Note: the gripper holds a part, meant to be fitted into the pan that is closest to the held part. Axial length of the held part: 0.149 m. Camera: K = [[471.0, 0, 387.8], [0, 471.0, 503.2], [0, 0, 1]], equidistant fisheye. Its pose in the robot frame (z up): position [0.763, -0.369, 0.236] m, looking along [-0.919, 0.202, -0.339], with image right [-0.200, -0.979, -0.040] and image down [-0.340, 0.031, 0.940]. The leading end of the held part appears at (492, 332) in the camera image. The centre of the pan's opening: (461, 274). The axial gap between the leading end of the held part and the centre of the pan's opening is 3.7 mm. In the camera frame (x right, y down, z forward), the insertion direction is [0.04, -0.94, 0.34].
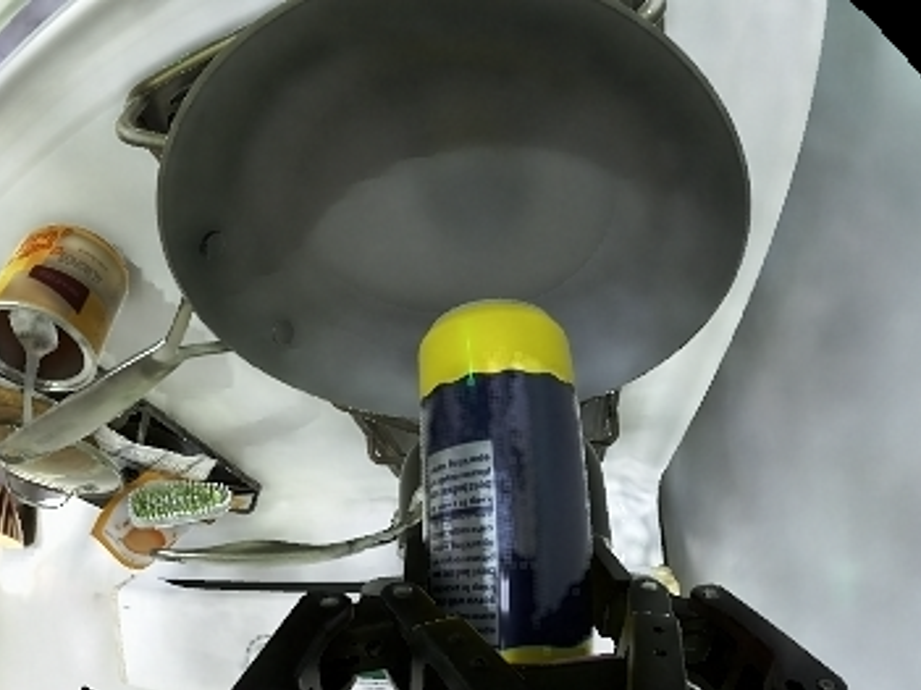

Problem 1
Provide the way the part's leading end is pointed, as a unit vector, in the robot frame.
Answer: [0.17, 0.01, -0.99]

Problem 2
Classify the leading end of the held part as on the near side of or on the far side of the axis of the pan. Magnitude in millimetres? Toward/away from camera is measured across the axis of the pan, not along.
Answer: 28.3 mm to the far side

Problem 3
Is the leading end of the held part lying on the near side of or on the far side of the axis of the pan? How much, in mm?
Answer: 28.3 mm to the far side

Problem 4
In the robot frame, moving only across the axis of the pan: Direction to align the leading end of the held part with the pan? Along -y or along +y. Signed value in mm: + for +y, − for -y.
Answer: 9.2

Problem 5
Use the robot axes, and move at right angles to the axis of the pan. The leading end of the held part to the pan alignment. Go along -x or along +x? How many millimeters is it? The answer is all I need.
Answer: 28.2 mm +x

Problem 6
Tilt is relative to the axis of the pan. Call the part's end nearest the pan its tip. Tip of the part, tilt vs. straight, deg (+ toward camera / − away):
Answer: 10°

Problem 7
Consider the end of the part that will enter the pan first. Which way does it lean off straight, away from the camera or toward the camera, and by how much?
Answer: Toward the camera, 10°

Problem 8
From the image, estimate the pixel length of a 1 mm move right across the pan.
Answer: 2.9

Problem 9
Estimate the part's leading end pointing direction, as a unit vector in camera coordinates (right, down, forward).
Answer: [-0.01, -0.98, 0.18]

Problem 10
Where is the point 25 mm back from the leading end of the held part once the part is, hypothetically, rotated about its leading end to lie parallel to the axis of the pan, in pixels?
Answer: (497, 386)

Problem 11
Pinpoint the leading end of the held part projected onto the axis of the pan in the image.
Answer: (462, 281)

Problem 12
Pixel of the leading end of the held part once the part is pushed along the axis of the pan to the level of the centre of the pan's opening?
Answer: (491, 325)

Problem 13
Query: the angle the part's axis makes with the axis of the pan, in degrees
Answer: 10
